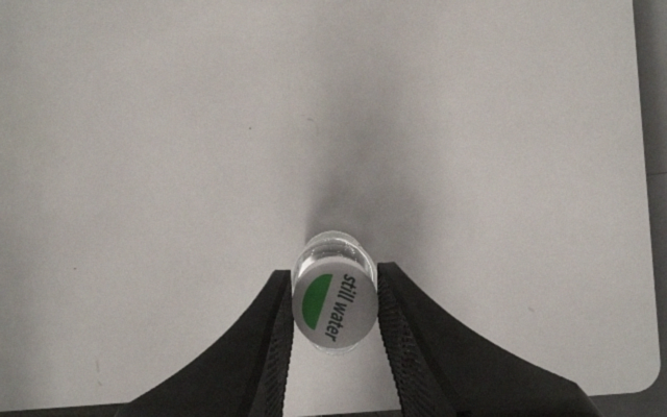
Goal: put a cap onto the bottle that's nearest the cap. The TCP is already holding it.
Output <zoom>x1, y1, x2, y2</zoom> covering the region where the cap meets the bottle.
<zoom>230, 197, 450, 417</zoom>
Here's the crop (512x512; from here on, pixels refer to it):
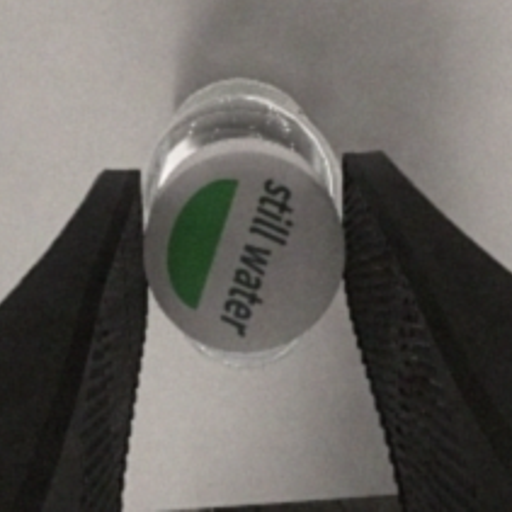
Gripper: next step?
Shift the cap 1.54 cm away from the camera. Then guide it straight on.
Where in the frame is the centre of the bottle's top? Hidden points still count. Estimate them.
(245, 300)
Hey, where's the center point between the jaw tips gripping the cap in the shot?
(242, 216)
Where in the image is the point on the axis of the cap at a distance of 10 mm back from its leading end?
(244, 250)
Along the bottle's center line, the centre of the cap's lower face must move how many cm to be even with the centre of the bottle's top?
1.16 cm
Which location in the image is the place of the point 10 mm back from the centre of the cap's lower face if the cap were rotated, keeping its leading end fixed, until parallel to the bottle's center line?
(244, 248)
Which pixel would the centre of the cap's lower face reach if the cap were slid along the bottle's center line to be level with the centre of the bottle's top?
(242, 215)
